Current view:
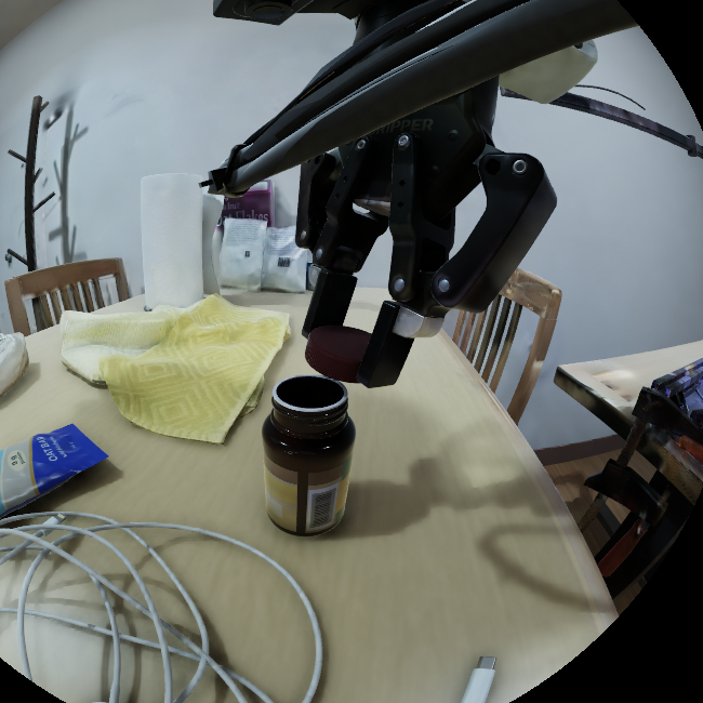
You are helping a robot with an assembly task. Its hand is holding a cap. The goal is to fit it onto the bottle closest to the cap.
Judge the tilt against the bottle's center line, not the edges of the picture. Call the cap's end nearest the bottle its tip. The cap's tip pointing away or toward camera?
away
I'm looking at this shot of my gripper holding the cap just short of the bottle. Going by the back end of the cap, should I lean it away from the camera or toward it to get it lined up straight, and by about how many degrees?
Away from the camera, 4°
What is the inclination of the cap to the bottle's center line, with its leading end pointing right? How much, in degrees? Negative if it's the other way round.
-8
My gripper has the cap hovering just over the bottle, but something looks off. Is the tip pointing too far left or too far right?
Too far left.
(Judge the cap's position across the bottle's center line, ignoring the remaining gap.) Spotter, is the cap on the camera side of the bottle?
No
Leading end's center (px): [345, 360]
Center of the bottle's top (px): [310, 390]
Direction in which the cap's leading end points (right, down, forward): [-0.13, 0.93, 0.33]
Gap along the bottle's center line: 9.5 mm
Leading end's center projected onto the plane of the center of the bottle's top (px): [344, 378]
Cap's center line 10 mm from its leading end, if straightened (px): [346, 341]
